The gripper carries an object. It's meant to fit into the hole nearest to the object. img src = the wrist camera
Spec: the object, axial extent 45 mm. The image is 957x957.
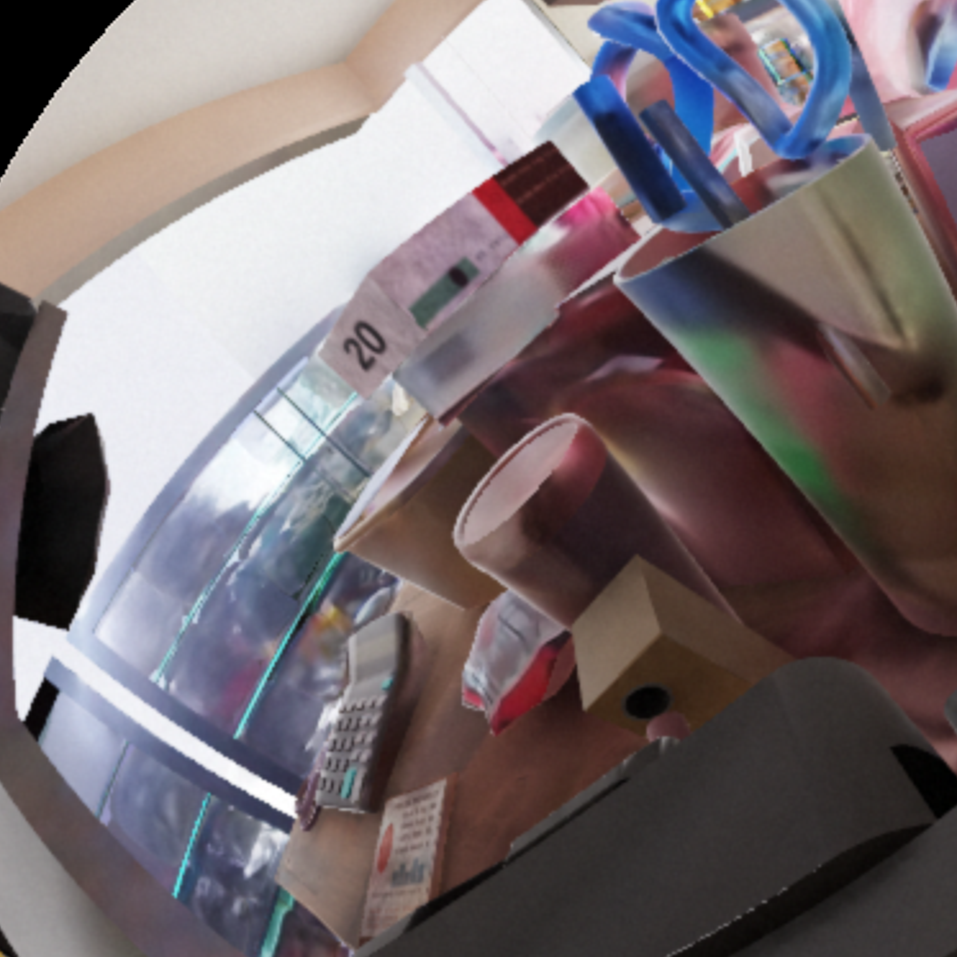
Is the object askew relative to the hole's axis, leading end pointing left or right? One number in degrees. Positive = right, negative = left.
-6
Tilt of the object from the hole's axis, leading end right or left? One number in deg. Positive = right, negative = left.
-6
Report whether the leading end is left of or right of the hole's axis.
right
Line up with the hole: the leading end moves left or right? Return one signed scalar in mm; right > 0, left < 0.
-2.8
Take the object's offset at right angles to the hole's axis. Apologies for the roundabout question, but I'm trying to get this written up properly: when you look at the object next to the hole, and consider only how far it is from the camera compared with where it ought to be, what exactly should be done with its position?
Move it farther from the camera
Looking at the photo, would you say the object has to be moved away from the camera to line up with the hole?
Yes
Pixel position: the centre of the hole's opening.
(647, 702)
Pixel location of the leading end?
(665, 725)
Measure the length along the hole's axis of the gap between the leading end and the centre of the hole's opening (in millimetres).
10.4 mm
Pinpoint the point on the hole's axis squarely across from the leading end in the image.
(656, 733)
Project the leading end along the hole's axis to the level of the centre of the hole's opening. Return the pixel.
(656, 695)
